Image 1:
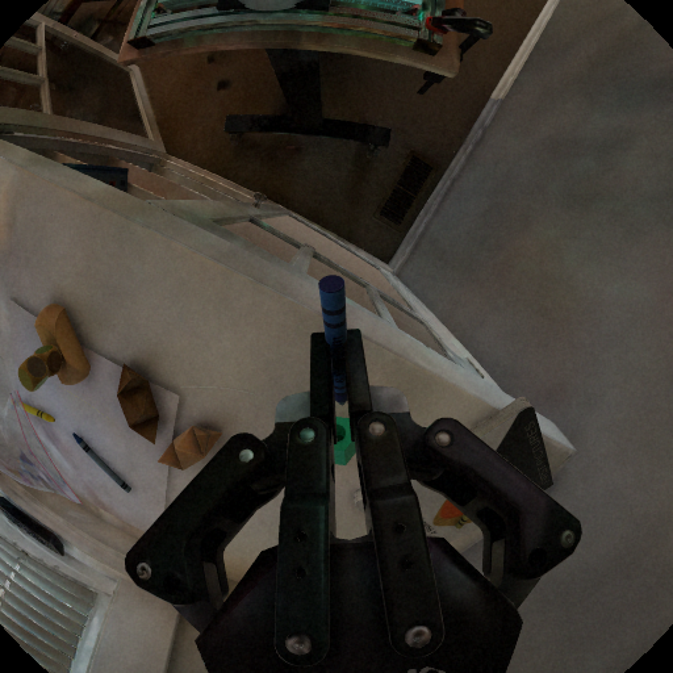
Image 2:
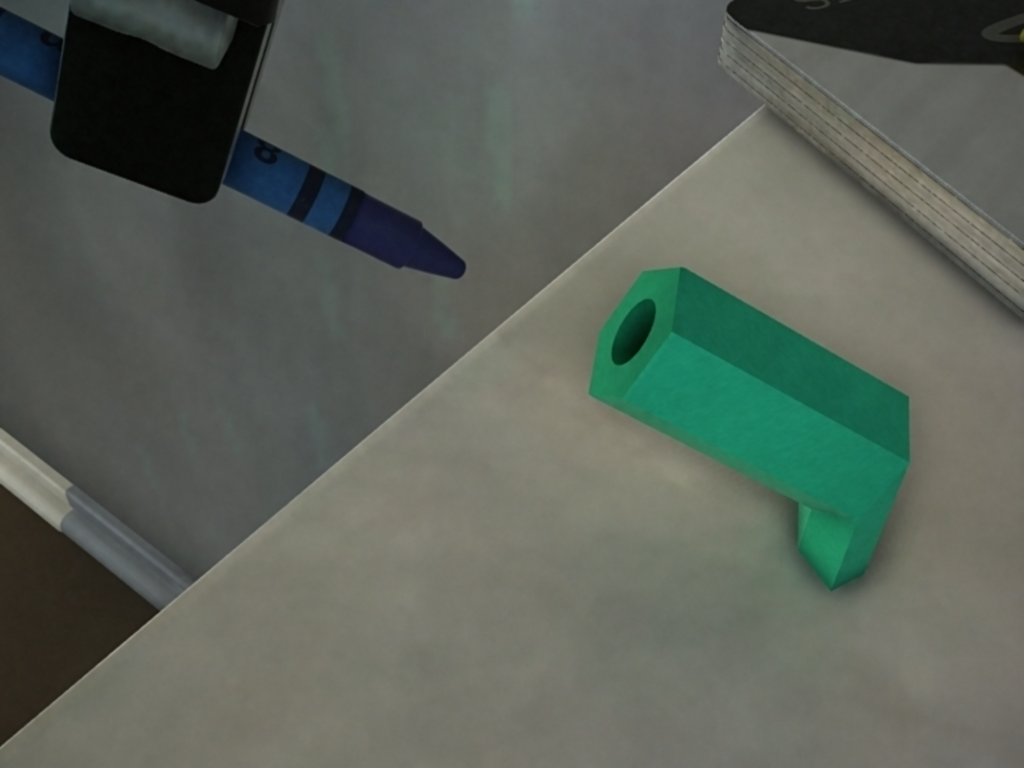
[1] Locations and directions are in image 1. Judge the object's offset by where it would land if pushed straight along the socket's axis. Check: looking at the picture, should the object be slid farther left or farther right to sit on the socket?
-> Farther left

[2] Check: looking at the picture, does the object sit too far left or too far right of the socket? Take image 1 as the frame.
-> Too far right

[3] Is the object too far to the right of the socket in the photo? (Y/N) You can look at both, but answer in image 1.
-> Y

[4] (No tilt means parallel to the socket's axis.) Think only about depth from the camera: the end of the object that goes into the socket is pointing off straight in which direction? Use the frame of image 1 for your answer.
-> Toward the camera

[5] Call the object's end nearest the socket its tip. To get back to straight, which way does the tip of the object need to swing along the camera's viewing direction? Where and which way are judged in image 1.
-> Away from the camera

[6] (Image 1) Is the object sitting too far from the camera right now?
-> Yes

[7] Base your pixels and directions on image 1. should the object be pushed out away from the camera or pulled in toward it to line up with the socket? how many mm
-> pulled in toward the camera, 8.4 mm
